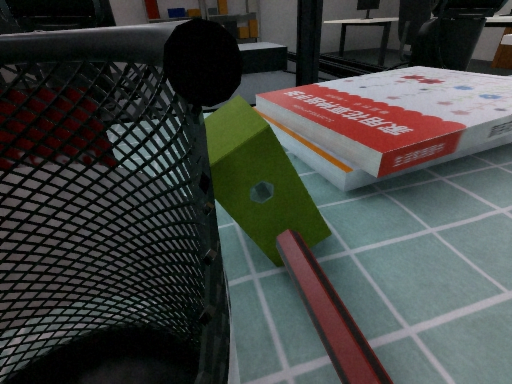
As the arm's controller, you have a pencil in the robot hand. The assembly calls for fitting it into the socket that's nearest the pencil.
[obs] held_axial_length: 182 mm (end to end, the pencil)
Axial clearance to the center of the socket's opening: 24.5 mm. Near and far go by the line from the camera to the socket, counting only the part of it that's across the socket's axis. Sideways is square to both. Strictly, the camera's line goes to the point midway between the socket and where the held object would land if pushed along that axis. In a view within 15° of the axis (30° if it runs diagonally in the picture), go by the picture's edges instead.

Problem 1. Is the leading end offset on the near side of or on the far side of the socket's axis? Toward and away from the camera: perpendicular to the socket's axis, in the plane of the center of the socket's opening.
far side
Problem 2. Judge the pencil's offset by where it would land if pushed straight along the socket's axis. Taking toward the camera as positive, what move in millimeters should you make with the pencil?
1.5 mm
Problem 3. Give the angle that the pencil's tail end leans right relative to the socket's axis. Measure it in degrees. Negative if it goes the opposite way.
0
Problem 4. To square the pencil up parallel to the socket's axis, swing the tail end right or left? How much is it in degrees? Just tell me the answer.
0 degrees
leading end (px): (287, 239)
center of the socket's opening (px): (262, 192)
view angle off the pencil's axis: 47 degrees
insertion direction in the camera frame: [-0.27, -0.51, 0.81]
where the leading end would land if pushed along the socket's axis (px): (262, 195)
